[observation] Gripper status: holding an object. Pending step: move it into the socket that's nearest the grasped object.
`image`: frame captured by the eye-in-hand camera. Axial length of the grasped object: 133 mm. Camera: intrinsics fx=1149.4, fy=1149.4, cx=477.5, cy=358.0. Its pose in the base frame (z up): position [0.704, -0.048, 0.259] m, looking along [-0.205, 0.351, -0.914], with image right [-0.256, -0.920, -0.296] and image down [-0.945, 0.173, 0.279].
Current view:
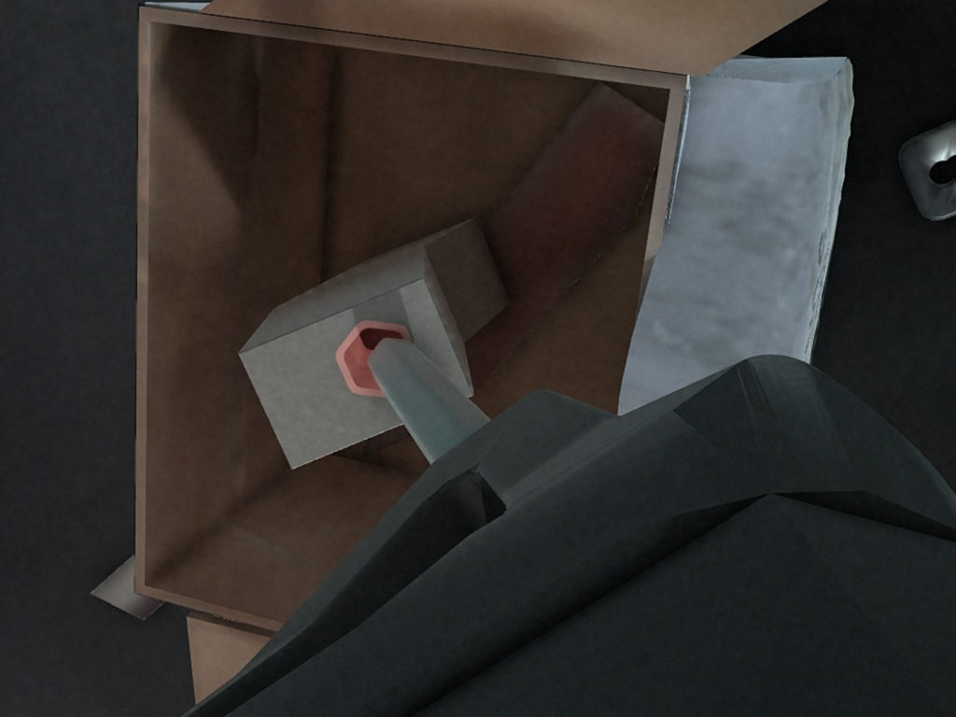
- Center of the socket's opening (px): (378, 359)
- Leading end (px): (393, 362)
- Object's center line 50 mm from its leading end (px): (448, 428)
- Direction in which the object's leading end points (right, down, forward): [-0.20, -0.16, 0.97]
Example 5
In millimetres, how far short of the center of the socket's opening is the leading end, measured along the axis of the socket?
Can't tell exactly from nearly end-on: roughly 0 to 15 mm. A look from the side would settle it.
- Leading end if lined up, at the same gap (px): (377, 360)
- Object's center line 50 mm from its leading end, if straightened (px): (383, 445)
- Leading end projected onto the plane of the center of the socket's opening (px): (393, 360)
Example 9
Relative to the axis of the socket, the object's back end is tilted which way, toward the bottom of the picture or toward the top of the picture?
Up
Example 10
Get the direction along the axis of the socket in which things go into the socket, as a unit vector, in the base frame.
[0.00, 0.35, -0.94]
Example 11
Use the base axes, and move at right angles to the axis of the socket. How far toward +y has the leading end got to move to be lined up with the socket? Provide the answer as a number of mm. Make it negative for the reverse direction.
2.3
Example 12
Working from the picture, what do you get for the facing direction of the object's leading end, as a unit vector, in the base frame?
[0.00, 0.50, -0.87]
